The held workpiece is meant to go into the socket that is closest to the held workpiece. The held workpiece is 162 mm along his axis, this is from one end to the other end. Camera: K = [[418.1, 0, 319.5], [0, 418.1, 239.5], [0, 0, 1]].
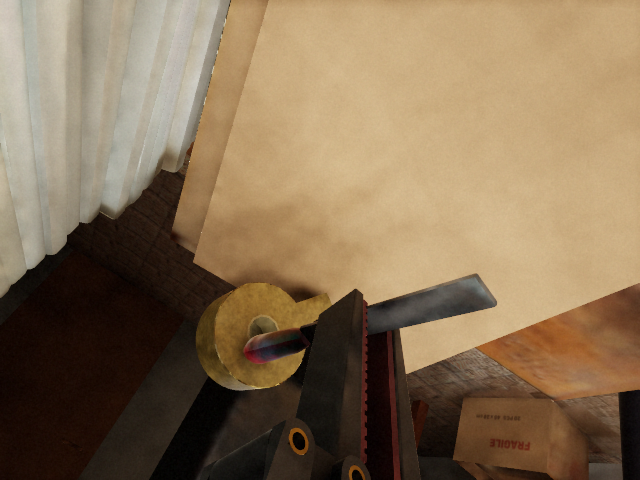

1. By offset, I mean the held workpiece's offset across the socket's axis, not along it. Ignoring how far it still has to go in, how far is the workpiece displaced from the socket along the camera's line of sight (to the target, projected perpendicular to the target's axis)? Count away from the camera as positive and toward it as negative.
-13 mm
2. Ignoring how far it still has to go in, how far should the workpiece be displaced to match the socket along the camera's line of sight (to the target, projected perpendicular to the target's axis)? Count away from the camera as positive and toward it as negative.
+13 mm
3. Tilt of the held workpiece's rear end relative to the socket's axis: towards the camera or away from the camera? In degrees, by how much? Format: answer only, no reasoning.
Away, 1°
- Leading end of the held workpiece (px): [250, 351]
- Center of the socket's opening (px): [263, 332]
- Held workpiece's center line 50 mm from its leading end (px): [295, 339]
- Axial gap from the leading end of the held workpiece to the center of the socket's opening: 1 mm
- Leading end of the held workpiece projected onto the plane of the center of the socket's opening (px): [249, 352]
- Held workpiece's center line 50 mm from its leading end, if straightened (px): [294, 340]
